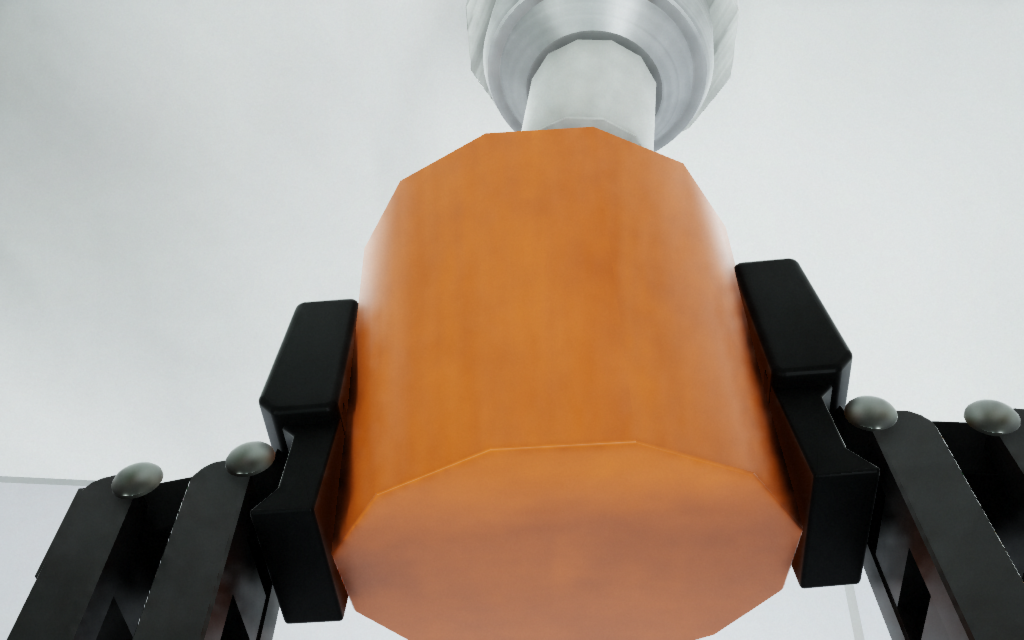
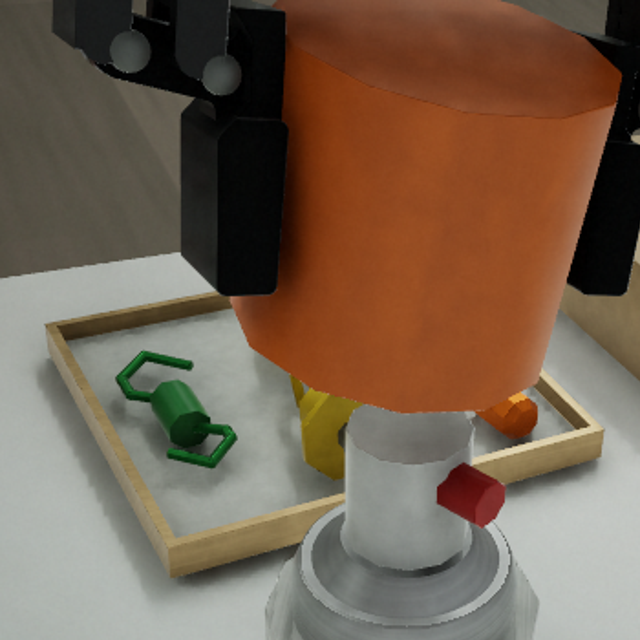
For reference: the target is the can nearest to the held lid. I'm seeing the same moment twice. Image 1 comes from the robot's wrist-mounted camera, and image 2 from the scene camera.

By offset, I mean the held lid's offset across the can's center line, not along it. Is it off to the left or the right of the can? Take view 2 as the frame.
left
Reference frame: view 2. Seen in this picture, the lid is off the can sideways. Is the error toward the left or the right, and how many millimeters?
Toward the left, 2.9 mm
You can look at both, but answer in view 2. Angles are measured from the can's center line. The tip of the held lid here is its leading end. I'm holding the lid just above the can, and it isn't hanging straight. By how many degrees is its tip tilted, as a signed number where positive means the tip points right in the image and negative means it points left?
-9°
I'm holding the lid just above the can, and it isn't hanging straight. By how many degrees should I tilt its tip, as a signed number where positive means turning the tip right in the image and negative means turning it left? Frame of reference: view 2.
9°
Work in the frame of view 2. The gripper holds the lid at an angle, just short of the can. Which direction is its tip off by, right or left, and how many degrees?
Left, 9 degrees
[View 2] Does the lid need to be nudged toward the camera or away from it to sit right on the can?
Away from it
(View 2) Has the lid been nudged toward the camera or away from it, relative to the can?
Toward it
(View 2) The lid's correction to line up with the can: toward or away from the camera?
Away
